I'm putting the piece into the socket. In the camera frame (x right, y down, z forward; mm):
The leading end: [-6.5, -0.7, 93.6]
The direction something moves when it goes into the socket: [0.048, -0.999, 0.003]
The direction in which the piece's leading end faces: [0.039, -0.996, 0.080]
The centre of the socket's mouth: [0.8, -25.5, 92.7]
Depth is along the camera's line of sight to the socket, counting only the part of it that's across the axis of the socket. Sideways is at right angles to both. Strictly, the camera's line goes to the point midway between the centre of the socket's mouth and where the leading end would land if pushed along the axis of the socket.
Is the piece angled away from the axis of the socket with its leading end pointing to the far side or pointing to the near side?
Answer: far side

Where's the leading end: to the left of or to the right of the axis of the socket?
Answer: left

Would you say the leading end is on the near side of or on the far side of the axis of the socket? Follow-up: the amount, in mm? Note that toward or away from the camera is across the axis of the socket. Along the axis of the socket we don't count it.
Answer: 1.2 mm to the far side

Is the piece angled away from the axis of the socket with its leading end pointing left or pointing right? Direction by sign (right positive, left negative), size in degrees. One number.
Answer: 0
